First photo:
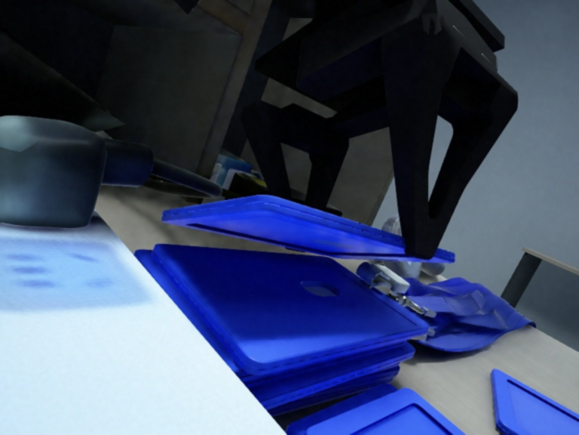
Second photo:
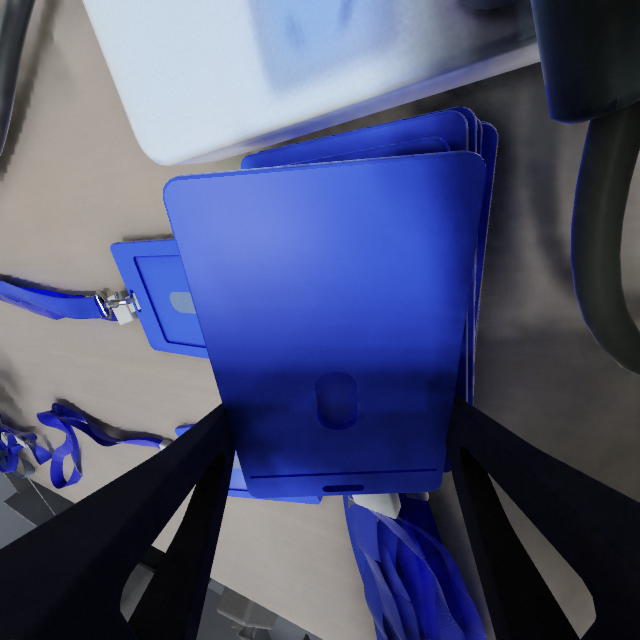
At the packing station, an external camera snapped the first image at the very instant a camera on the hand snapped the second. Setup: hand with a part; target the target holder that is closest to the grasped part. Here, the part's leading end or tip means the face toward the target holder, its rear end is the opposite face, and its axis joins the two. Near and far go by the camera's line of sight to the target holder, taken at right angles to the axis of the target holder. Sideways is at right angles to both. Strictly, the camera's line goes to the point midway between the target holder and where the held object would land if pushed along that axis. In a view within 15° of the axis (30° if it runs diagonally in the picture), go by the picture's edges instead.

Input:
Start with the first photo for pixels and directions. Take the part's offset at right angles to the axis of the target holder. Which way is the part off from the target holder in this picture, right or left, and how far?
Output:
Left, 3.7 mm
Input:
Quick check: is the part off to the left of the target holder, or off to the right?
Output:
It's off to the left.
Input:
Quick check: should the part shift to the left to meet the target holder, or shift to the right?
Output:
It should shift to the right.
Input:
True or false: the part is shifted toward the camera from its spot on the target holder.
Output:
False
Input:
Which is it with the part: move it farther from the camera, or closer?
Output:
Move it closer to the camera, 3.3 mm.
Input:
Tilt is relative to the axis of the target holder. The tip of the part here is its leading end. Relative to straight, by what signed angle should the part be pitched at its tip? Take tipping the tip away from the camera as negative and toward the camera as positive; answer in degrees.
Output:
-20°
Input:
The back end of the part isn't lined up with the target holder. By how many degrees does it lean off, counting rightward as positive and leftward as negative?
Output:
-17°
